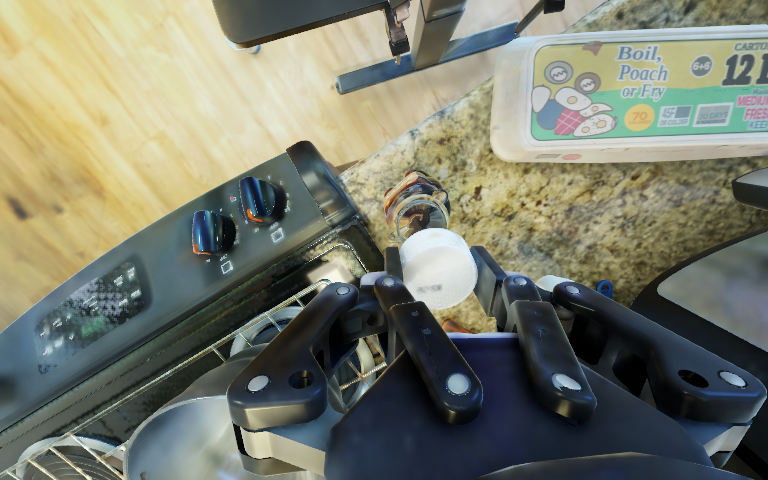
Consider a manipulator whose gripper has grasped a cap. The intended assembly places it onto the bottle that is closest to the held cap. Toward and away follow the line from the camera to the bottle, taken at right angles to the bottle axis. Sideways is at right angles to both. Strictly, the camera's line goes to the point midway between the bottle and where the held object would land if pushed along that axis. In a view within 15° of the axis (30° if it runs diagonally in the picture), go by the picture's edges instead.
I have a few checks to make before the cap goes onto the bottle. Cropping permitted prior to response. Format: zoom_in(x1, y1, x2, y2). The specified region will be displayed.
zoom_in(320, 160, 480, 320)
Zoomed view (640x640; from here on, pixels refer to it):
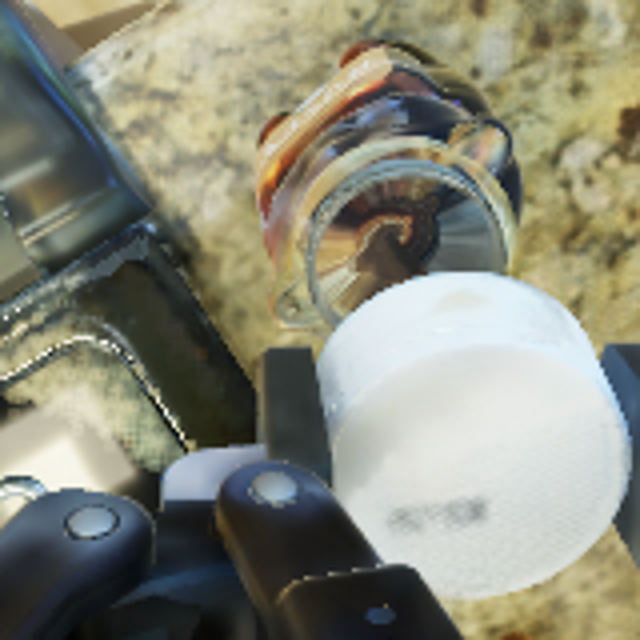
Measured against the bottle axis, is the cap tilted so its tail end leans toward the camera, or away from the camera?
Away
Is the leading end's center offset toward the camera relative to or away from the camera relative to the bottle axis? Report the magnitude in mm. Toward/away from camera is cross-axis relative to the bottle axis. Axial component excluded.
Away, 9.8 mm
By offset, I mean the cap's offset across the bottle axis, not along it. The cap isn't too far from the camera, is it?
Yes, it is.
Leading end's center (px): (452, 402)
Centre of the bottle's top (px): (408, 270)
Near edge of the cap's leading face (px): (408, 279)
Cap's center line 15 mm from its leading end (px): (470, 462)
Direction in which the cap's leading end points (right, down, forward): [-0.02, -0.46, 0.89]
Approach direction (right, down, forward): [0.03, -0.29, 0.96]
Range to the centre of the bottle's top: 20.7 cm
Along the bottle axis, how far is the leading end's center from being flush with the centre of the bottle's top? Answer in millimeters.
Hard to tell at this size: about 24 to 46 mm. A closer look would help.
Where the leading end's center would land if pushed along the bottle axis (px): (424, 323)
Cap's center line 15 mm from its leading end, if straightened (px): (466, 443)
